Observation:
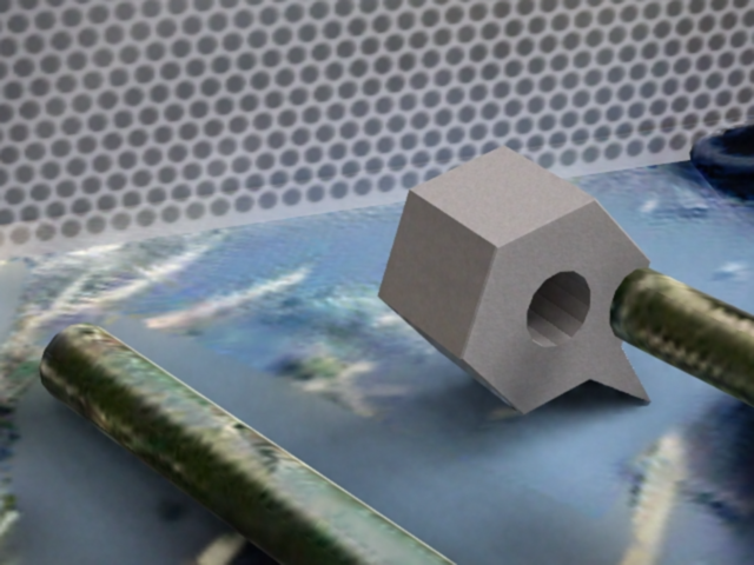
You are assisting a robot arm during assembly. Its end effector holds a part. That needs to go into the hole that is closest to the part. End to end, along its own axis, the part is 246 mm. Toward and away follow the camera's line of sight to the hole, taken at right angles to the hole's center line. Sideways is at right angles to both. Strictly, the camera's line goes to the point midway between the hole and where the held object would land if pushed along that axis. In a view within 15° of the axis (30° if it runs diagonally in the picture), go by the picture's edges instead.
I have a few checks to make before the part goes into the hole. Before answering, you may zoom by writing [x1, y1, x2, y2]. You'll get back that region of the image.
[404, 140, 754, 490]
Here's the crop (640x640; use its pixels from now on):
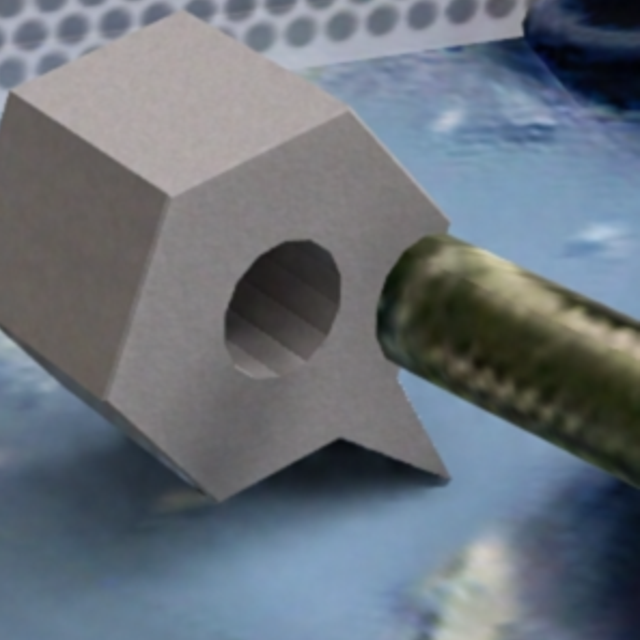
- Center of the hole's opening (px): (283, 309)
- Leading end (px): (423, 300)
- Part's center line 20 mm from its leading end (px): (505, 339)
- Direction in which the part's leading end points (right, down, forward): [-0.60, -0.33, 0.72]
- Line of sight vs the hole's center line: 46°
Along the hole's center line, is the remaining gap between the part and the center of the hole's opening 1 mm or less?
No
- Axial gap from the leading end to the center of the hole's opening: 27 mm
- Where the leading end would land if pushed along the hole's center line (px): (330, 241)
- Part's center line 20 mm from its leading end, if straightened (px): (496, 346)
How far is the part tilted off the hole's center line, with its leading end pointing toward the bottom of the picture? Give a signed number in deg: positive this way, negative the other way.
5
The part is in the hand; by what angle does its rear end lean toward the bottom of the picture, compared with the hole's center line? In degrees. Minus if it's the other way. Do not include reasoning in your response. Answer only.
-5
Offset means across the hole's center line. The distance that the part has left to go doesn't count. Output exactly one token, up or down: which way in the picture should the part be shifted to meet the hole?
down
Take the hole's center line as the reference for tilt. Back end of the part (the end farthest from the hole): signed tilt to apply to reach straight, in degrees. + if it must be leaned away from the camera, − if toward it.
-3°
